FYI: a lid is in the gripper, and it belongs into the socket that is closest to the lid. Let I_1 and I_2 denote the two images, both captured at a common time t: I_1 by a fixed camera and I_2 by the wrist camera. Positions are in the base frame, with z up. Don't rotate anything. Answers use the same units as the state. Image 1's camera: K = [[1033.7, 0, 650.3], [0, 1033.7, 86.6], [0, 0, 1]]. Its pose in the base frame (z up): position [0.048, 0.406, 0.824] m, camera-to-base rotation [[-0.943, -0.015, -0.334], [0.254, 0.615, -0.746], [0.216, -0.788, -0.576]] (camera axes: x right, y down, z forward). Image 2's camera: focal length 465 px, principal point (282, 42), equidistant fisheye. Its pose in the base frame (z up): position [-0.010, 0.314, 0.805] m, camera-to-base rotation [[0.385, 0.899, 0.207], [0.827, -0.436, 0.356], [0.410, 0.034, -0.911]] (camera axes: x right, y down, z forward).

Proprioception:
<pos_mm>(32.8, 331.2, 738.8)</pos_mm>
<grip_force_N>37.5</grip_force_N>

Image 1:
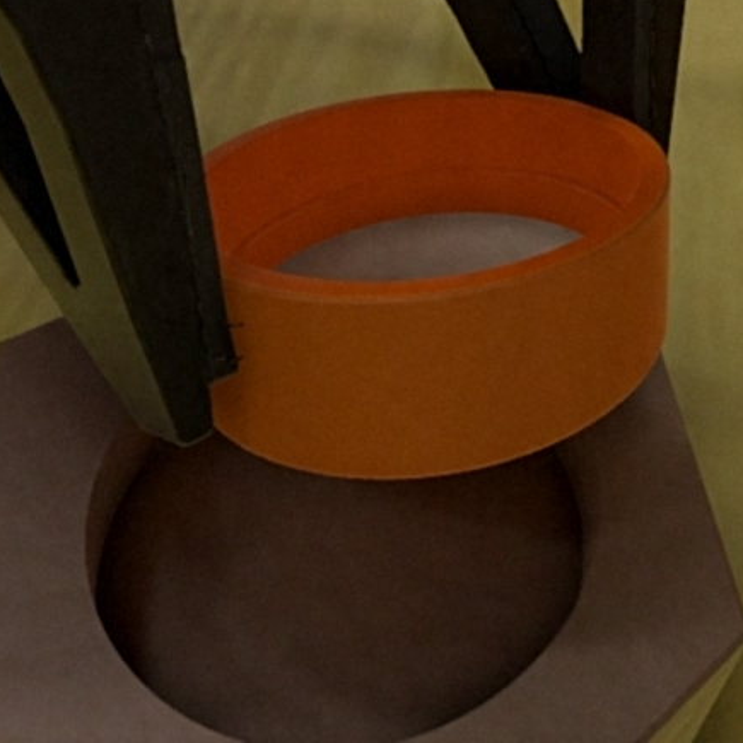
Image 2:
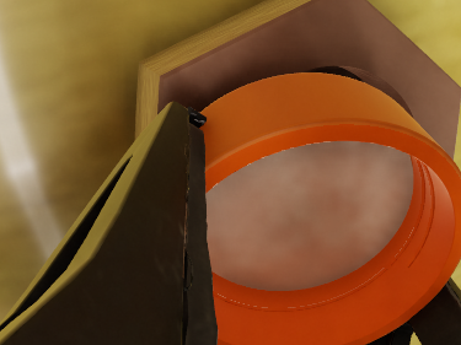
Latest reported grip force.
37.5 N
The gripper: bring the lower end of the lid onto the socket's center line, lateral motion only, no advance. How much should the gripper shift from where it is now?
(7.9, 10.8, 0.0)
